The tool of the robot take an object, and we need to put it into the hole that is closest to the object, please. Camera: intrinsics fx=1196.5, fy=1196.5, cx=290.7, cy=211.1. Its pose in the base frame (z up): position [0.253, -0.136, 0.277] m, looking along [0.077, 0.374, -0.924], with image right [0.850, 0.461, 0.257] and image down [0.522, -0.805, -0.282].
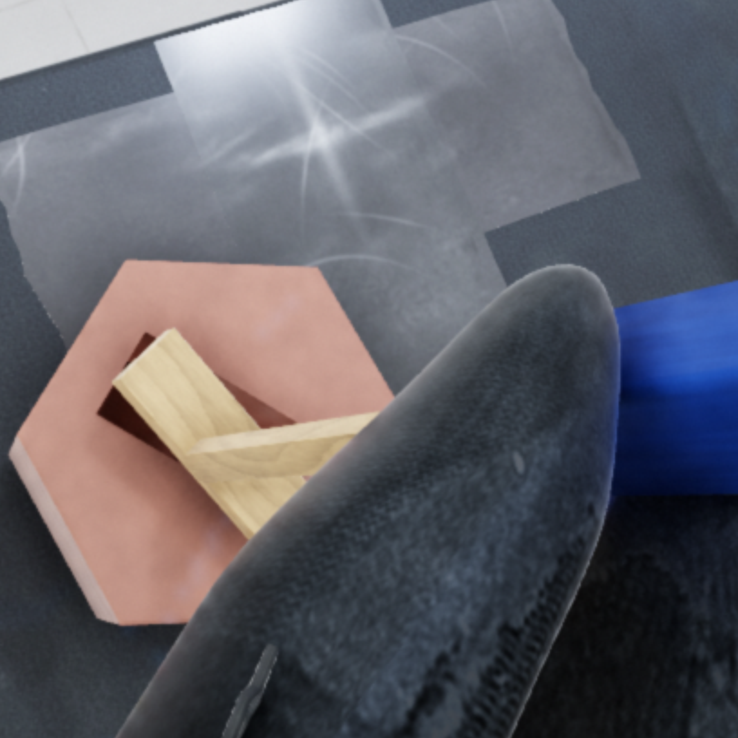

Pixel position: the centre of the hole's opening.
[226, 434]
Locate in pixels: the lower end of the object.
[213, 443]
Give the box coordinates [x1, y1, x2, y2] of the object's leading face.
[110, 330, 311, 556]
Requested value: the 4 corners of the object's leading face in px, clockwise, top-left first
[110, 382], [165, 330], [311, 501], [262, 556]
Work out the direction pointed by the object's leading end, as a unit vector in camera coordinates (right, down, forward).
[-0.43, 0.22, 0.88]
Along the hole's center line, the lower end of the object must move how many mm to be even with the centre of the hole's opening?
Can't tell exactly from nearly end-on: about 1 to 26 mm. A side view would help.
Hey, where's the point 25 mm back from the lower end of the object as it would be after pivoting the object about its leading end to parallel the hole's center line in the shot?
[242, 428]
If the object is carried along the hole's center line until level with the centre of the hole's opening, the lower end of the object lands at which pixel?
[204, 447]
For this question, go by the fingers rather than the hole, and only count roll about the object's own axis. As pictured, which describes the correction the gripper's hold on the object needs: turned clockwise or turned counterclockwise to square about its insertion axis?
It needs to be turned counterclockwise.
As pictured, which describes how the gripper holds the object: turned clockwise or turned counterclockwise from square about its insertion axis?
It's held turned clockwise from square.
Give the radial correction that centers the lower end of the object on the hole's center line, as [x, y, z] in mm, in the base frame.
[2.4, 4.4, 0.0]
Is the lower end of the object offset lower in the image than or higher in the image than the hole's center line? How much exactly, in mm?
Lower, 3 mm
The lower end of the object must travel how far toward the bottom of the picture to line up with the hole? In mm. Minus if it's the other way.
-3
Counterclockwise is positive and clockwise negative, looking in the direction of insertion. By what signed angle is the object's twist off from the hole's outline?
-16.0°
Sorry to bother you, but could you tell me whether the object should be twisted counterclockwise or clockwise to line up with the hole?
Counterclockwise
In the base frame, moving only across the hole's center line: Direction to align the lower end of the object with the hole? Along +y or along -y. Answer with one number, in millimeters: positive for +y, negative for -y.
4
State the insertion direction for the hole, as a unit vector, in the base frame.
[0.00, 0.00, -1.00]
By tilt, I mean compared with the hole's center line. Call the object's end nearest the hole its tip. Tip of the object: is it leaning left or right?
Left.
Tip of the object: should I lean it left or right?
Right.
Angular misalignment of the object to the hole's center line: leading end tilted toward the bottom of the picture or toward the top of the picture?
Up
